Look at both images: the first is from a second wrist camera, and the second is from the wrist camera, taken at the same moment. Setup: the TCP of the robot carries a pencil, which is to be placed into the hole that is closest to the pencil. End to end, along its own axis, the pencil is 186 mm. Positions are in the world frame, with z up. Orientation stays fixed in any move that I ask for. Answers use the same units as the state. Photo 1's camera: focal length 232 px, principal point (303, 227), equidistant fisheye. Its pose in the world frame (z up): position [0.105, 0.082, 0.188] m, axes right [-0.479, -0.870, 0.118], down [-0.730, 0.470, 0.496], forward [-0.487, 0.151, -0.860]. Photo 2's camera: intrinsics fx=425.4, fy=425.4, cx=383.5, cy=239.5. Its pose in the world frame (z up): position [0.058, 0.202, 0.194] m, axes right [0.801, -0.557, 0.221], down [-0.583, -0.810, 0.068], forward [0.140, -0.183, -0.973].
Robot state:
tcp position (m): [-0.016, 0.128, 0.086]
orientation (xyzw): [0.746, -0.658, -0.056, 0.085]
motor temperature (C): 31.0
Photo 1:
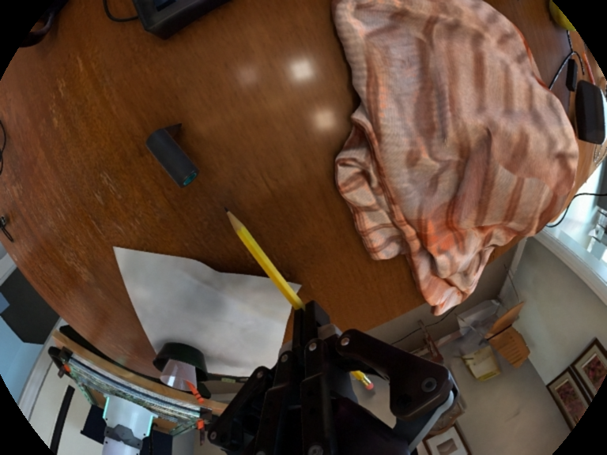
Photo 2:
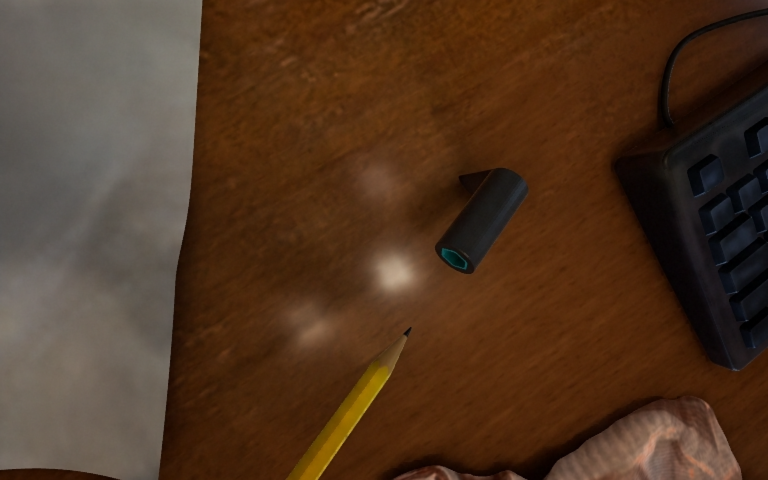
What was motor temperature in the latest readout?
31.0 C
